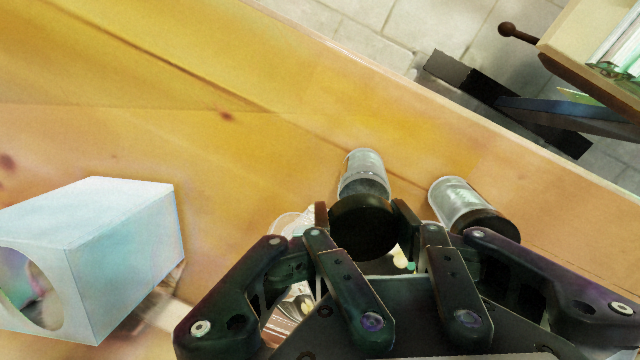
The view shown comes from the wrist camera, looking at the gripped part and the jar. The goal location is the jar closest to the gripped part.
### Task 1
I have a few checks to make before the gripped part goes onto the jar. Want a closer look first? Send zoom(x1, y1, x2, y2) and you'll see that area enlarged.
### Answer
zoom(300, 140, 430, 270)
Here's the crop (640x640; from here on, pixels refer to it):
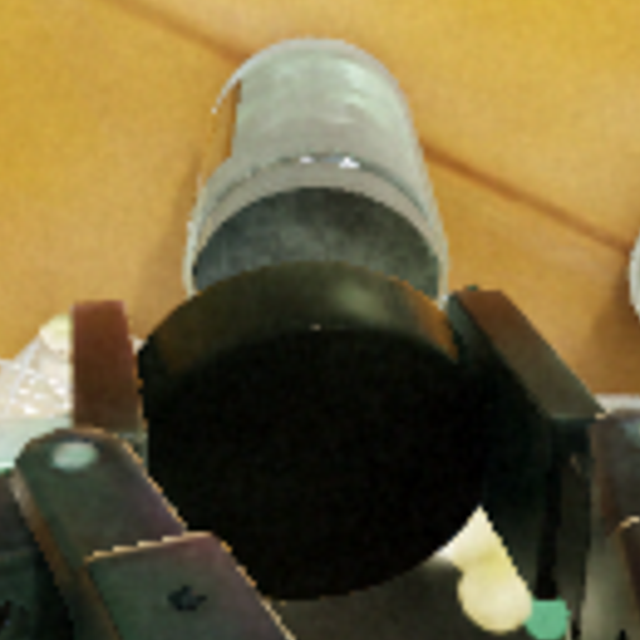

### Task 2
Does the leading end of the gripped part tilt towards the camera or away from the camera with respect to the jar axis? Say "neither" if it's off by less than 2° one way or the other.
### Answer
towards

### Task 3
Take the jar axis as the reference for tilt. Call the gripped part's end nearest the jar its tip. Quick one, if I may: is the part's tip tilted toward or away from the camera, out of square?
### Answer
Toward
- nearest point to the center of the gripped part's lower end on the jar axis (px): [319, 417]
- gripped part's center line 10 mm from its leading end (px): [308, 458]
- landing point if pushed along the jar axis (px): [295, 275]

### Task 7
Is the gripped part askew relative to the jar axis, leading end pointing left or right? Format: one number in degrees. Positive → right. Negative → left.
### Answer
-9.0
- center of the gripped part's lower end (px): [294, 403]
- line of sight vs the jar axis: 24.1°
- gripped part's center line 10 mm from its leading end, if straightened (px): [294, 444]
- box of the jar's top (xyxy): [200, 178, 434, 388]

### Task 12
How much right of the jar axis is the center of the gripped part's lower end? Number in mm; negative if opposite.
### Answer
-3.1
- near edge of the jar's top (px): [314, 175]
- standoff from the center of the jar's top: 40.8 mm

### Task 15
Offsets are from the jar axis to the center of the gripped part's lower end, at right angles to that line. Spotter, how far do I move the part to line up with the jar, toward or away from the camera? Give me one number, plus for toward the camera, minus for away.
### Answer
-2.0 mm
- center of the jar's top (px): [315, 286]
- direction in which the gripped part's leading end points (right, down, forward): [-0.03, -0.52, 0.85]
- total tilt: 14.9°
